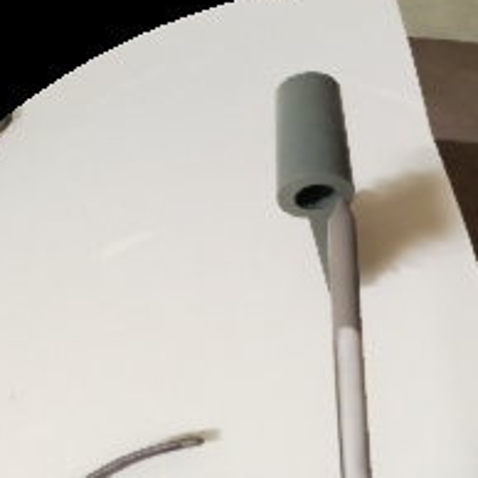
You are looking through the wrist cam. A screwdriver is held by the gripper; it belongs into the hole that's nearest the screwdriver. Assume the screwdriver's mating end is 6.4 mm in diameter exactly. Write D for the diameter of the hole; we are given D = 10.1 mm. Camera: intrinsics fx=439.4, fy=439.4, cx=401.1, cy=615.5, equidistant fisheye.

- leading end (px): (341, 199)
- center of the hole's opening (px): (316, 197)
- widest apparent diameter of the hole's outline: 44 px
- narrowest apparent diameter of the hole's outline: 25 px
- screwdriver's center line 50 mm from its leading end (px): (349, 378)
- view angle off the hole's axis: 48°
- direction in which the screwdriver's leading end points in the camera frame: [-0.07, -0.97, -0.23]
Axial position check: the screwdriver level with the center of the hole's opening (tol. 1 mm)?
yes
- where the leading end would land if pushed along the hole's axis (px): (341, 198)
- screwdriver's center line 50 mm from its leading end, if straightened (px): (363, 377)
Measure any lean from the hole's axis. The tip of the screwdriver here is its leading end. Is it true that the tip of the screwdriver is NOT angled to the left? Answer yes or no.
yes
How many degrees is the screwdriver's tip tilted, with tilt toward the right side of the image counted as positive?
3°
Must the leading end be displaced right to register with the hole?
no
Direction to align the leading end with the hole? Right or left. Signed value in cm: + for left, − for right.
+0.58
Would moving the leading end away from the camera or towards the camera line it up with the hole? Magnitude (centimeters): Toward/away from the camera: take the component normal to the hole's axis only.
towards, 0.18 cm
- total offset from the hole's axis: 0.61 cm
